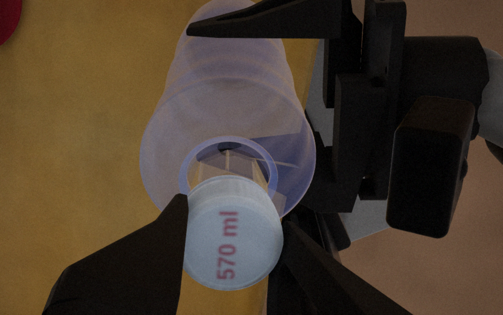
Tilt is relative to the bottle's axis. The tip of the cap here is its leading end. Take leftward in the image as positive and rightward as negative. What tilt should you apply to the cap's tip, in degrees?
-3°
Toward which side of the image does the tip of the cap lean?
Left
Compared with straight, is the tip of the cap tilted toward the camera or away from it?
The tip is tilted 6° away from the camera.
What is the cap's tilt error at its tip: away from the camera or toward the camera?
The tip is off by 6° away from the camera.
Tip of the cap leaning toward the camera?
No
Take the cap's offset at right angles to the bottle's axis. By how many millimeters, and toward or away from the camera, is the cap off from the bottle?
2 mm away from the camera.
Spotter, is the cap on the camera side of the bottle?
No
